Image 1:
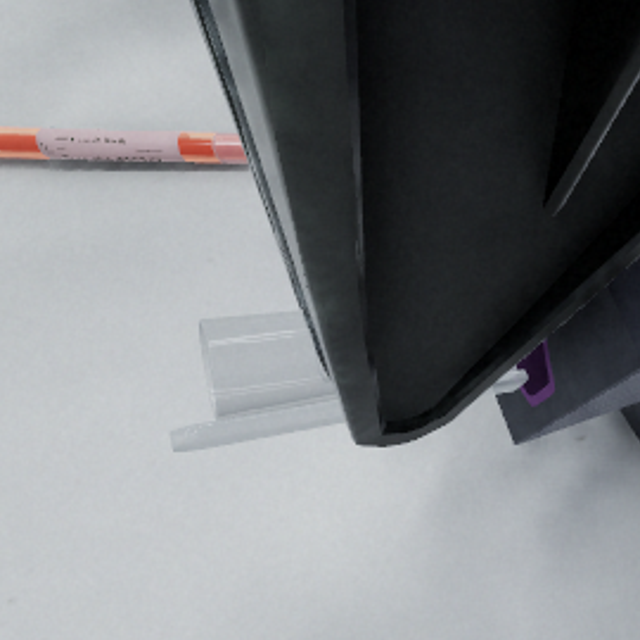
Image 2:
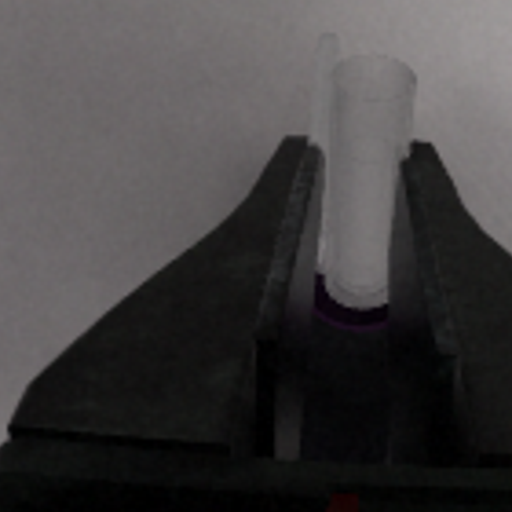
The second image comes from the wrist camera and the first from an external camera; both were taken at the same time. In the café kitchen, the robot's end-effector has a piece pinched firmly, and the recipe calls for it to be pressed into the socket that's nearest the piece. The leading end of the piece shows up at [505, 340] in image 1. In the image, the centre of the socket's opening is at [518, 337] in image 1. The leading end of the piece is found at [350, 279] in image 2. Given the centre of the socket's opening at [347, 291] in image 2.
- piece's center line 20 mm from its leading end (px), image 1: [379, 359]
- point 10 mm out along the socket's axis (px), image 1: [460, 350]
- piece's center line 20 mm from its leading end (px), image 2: [356, 183]
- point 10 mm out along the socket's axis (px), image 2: [349, 242]
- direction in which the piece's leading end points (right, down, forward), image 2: [-0.11, 0.82, 0.55]
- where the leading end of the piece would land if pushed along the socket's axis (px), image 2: [350, 289]
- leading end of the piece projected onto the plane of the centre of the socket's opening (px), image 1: [515, 338]

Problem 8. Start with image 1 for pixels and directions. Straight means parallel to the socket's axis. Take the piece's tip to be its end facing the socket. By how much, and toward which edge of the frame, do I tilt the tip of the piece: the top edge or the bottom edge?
3.5° toward the top edge

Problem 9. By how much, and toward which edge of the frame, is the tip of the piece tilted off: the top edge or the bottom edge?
3.5° toward the bottom edge

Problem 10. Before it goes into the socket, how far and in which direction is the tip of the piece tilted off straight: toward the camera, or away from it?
2.8° away from the camera

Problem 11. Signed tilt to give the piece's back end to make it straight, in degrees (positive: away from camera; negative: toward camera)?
+2.8°
